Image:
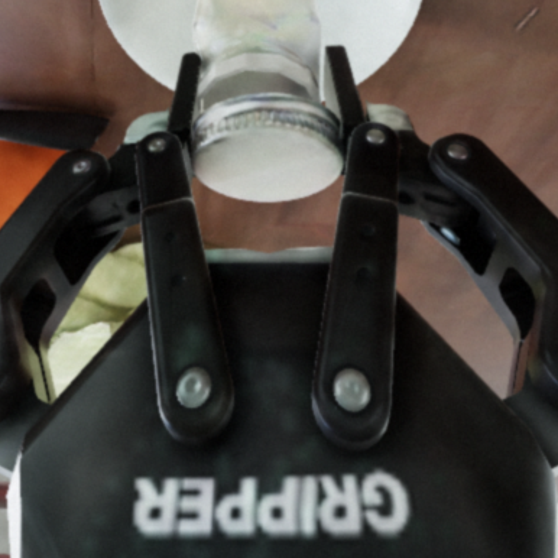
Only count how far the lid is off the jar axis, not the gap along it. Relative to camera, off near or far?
Far

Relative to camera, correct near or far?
Near

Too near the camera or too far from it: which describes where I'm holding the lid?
Too far from it.

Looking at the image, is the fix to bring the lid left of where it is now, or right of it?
The fix is to bring it left.

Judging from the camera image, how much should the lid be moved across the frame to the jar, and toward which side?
3 mm toward the left

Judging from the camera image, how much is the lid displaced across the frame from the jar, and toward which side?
3 mm toward the right

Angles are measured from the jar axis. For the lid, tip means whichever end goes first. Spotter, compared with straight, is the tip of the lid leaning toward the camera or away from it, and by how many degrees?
Toward the camera, 11°

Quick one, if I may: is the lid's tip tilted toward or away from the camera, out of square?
Toward
